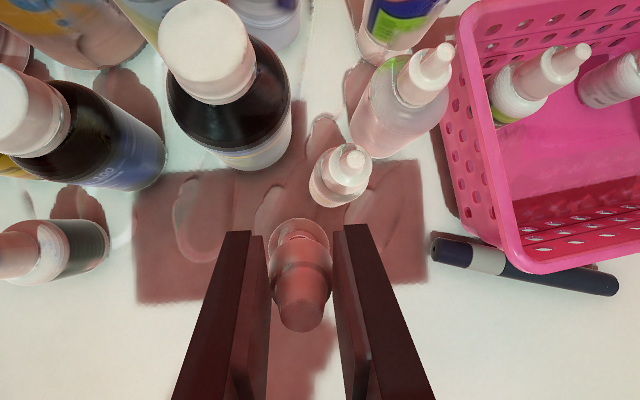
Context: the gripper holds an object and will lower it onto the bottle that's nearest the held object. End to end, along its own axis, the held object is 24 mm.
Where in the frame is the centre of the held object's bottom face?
(300, 266)
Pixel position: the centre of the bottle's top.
(299, 253)
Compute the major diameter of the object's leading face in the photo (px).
64 px
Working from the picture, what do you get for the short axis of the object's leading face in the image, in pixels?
56 px
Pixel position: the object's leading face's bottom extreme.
(300, 293)
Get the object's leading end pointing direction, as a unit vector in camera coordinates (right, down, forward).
[-0.07, -0.31, 0.95]
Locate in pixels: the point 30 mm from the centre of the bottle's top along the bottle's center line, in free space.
(299, 263)
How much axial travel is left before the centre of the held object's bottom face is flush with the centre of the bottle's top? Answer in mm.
Hard to tell from nearly end-on: about 29 to 43 mm. A side view would help.
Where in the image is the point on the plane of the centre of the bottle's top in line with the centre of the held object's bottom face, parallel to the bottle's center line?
(300, 253)
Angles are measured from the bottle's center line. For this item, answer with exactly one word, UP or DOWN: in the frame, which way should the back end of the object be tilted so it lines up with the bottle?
UP
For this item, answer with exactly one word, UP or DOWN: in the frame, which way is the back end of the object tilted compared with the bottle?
DOWN
